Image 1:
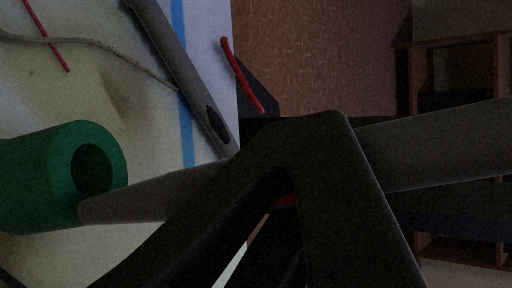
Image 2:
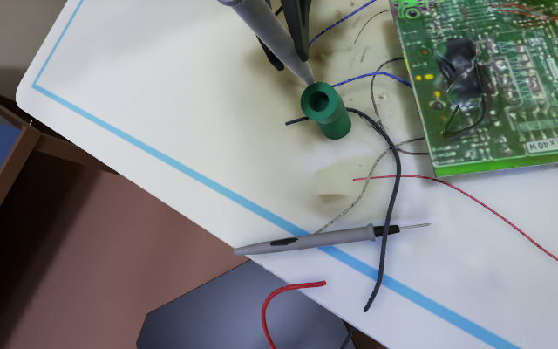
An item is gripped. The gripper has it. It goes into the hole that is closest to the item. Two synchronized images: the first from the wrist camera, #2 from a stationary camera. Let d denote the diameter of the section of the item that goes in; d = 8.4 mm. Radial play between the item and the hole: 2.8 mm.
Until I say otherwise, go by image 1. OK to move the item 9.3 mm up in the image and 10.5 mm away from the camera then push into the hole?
Not yet. Tilt the item's back end 3 degrees away from the camera, pivoting on its leading end. Then make that move, and slide it straight in.
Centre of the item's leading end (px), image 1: (86, 212)
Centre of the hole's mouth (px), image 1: (92, 170)
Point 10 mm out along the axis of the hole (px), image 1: (124, 163)
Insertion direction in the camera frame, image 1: [-0.90, 0.19, 0.40]
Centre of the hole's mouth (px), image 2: (318, 101)
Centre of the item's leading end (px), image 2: (310, 80)
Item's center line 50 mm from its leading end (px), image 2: (290, 55)
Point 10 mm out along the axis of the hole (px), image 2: (315, 99)
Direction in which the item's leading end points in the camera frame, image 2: [0.31, -0.03, 0.95]
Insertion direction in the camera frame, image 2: [0.34, -0.07, 0.94]
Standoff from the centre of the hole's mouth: 6.0 mm
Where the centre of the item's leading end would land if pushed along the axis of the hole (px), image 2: (312, 81)
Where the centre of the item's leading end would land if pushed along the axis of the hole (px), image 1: (66, 216)
